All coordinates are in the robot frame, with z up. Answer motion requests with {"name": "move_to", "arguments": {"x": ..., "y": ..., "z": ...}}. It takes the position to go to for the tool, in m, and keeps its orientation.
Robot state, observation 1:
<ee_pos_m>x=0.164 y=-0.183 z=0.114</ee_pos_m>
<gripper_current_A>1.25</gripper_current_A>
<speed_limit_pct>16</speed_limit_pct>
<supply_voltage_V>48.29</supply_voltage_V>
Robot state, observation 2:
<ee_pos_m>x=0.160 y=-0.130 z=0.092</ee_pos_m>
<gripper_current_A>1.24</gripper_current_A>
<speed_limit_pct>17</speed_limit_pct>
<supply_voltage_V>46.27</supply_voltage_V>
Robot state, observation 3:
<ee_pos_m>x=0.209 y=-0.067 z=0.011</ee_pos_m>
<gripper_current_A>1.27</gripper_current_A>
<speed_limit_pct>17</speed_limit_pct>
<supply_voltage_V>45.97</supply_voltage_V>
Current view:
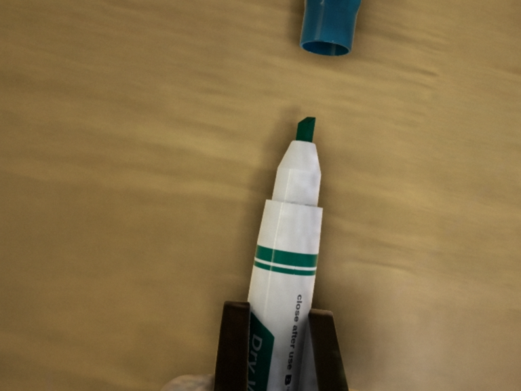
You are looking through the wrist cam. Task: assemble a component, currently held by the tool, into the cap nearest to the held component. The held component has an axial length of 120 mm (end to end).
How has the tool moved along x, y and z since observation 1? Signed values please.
x=0.045 y=0.116 z=-0.103
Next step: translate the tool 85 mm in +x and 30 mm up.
{"name": "move_to", "arguments": {"x": 0.294, "y": -0.067, "z": 0.041}}
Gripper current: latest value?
1.27 A
